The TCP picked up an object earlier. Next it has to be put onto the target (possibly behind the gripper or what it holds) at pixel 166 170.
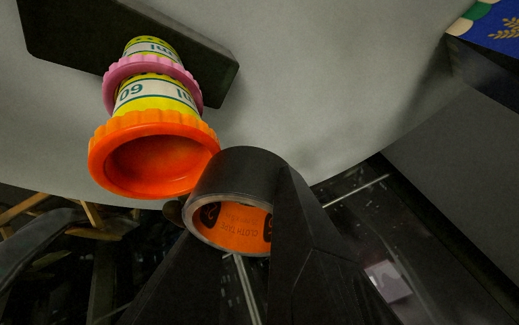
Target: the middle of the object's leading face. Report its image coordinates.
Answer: x=250, y=183
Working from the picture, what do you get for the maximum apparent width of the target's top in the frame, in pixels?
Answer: 135
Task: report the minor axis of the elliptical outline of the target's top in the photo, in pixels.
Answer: 75
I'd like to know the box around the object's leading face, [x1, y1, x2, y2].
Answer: [205, 144, 297, 211]
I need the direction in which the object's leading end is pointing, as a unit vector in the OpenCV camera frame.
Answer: [0.14, -0.65, 0.75]
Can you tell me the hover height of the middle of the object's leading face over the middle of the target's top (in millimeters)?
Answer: 12
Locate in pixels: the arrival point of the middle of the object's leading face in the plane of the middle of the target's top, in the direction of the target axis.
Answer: x=242, y=164
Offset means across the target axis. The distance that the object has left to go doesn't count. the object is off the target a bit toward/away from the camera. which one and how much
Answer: away, 10 mm
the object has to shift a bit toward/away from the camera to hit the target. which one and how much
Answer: toward, 10 mm
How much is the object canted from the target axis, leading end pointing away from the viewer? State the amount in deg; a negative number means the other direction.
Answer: 12.9
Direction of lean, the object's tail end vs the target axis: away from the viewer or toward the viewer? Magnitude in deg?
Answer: 12.9 degrees toward
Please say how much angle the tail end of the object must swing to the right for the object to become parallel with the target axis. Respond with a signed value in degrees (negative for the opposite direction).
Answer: 30.0
